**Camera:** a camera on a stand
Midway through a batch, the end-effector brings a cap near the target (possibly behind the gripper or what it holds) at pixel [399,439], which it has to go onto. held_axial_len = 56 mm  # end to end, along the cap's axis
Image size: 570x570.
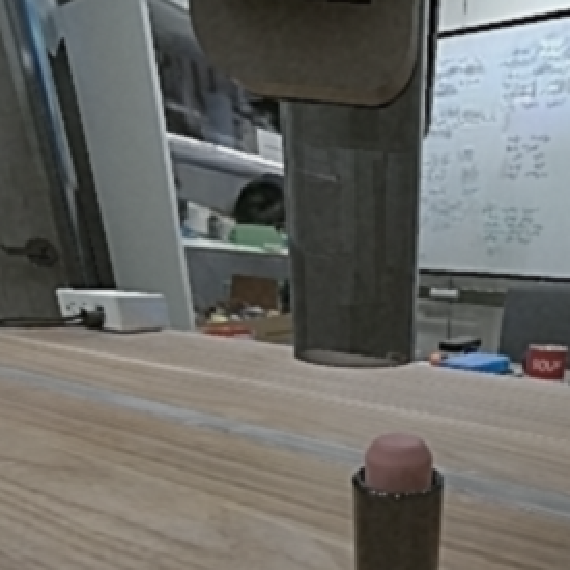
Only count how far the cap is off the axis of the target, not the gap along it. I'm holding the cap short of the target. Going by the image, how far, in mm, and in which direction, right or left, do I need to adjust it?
7.0 mm, right
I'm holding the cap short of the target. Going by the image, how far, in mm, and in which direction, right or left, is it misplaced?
7.0 mm, left
